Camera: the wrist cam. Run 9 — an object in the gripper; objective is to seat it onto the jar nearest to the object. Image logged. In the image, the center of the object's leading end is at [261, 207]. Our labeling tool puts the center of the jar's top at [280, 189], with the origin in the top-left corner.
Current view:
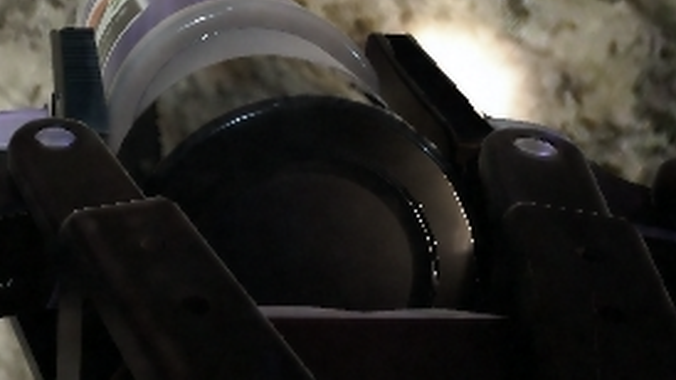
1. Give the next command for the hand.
Shift the object 0.0028 m right and 0.0025 m toward the top of the picture. Then push it straight on.
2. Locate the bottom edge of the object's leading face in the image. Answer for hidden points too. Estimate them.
[257, 355]
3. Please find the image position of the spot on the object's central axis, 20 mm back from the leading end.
[301, 270]
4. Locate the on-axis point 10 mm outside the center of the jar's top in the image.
[300, 218]
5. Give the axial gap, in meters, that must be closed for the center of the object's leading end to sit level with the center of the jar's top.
0.0004 m
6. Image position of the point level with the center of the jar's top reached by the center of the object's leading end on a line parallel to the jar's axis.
[260, 206]
